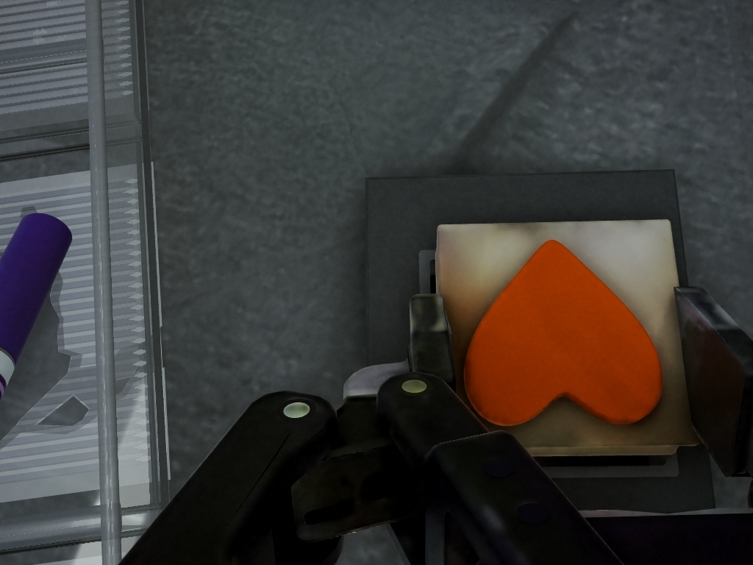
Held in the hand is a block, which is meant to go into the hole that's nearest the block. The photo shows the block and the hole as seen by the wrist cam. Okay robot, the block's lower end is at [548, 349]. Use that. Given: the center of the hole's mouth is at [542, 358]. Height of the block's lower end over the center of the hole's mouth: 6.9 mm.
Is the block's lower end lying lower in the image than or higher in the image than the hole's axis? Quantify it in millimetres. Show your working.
Bottom at [548, 349], hole at [542, 358]
Gap along the axis ≈ 6.9 mm
Pushed straight in, it lands at [543, 355]
Its miss has a component of 2.9 px up in the image
Scale that way ≈ 4.18 px/mm
Offset = 2.9 / 4.18 = 0.7 mm
=> Higher, 0.7 mm
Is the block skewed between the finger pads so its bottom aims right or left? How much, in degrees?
0°
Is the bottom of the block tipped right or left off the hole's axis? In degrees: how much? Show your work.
Bottom at [548, 349]
20 mm back along its center line: [564, 325]
If it were straight, that would be at [564, 330]
The difference has a component of 0.4 px right
At about 4.95 px/mm, that's 0.4 / 4.95 = 0.1 mm
Its top leans asin(0.1 / 20) = 0° that way
=> 0°
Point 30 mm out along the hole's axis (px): [566, 331]
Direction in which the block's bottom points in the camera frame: [0.04, 0.32, 0.94]
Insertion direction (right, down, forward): [0.05, 0.27, 0.96]
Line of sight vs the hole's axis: 14°
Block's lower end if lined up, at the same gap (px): [547, 352]
